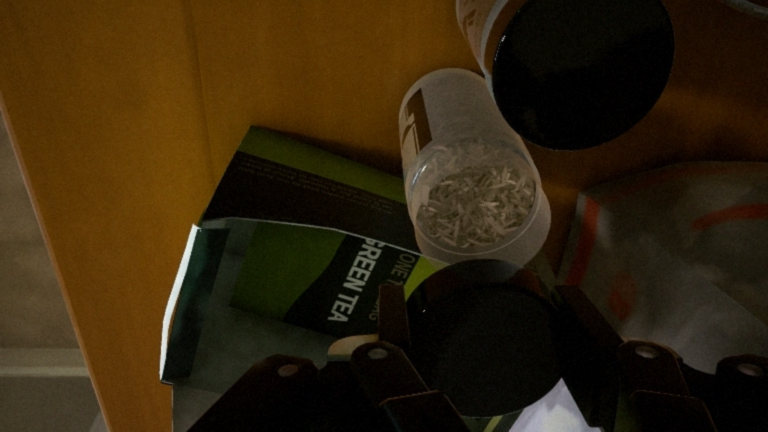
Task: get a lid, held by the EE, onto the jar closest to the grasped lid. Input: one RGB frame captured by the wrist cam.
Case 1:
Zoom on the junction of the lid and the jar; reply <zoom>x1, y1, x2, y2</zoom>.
<zoom>360, 62, 730, 432</zoom>
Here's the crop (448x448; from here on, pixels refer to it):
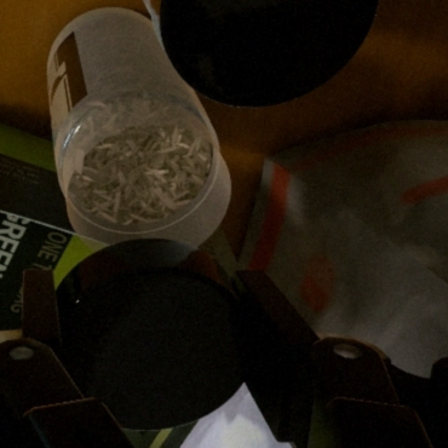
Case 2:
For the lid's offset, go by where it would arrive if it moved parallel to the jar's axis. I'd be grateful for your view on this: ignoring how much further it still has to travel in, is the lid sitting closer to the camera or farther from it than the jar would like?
farther
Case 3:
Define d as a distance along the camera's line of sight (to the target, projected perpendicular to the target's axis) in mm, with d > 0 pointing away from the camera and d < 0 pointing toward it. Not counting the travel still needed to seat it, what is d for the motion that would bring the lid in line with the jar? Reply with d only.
-20.8
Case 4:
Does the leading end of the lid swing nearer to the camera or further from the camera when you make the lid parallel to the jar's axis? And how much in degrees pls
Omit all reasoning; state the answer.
4.4 degrees nearer
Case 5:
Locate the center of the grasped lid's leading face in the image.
(144, 320)
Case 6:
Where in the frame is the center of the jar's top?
(139, 168)
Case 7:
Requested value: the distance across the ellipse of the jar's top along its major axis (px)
164
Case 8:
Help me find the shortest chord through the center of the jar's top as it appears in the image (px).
139
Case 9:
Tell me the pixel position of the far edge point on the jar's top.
(155, 233)
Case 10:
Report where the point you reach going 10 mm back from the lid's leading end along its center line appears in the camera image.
(150, 348)
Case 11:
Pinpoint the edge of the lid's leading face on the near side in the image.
(122, 240)
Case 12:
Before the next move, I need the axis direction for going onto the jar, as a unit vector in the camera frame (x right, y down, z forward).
[-0.01, -0.51, 0.86]
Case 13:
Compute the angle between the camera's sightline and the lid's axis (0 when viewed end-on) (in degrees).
38.3
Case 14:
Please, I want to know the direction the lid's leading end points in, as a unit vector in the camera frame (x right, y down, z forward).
[0.01, -0.45, 0.89]
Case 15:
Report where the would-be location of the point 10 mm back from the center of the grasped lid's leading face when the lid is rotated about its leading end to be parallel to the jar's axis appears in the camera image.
(151, 351)
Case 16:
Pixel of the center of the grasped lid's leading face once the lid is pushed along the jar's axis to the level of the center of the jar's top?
(125, 239)
